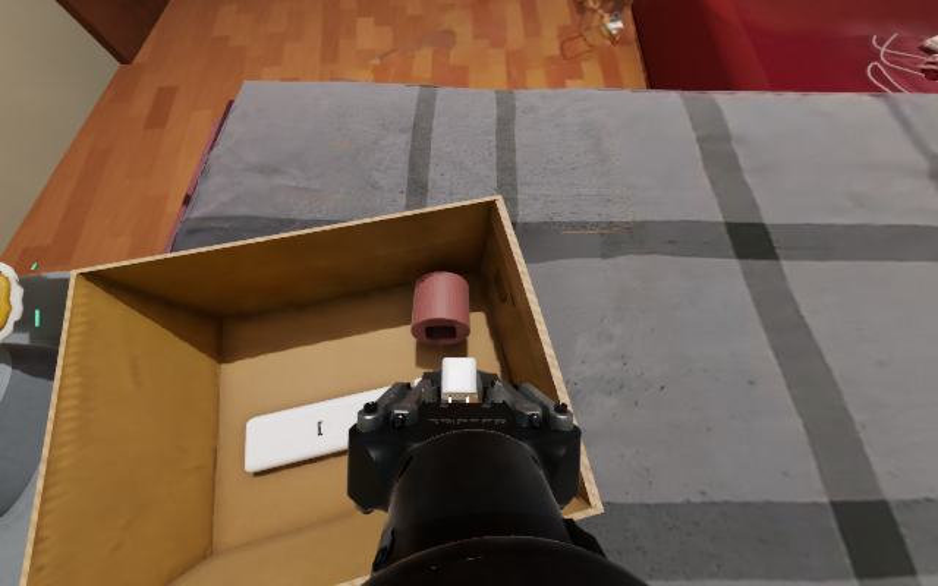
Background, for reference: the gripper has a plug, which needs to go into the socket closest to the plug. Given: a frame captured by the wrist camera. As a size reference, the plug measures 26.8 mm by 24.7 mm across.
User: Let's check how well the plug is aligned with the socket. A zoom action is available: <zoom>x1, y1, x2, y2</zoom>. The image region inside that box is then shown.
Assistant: <zoom>370, 300, 520, 450</zoom>
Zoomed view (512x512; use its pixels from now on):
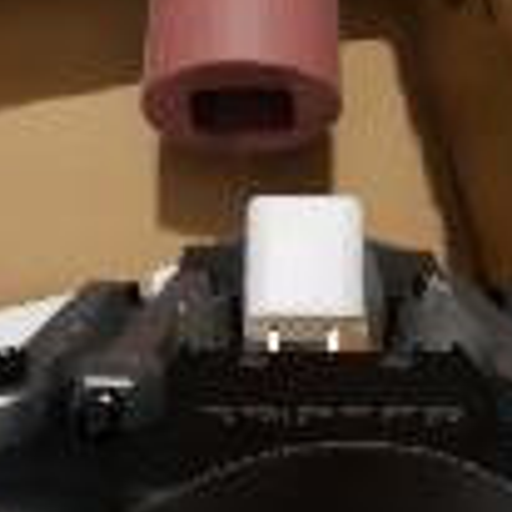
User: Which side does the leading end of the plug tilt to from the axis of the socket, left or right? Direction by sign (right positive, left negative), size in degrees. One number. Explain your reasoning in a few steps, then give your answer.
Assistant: Leading end at (303, 210)
30 mm back along its center line: (302, 341)
If it were straight, that would be at (305, 340)
The difference has a component of 2.9 px left
At about 4.45 px/mm, that's 2.9 / 4.45 = 0.7 mm
Its rear end leans asin(0.7 / 30) = 1° that way, so its leading end points right
Answer: 1
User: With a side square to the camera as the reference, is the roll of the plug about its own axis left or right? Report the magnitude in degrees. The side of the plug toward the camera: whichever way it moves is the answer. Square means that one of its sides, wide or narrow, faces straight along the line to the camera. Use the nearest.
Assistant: Right, 3 deg
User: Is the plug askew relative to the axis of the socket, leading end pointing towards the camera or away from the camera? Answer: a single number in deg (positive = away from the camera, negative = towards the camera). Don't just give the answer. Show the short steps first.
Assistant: If it were straight, the plug would be seen about 69° from end-on
It's seen about 71° from end-on
Its rear end leans 71 - 69 = 2° away from the camera, so its leading end points towards the camera
Answer: -2
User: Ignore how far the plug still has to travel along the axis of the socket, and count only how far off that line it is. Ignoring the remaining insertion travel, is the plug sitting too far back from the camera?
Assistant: No.
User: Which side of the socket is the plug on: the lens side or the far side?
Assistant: the lens side
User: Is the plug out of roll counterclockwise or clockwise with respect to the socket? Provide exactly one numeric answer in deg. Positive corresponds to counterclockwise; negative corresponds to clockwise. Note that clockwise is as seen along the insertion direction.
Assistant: -4
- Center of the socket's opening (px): (242, 111)
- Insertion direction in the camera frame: [-0.04, -0.82, 0.57]
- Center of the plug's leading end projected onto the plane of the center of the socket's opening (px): (301, 91)
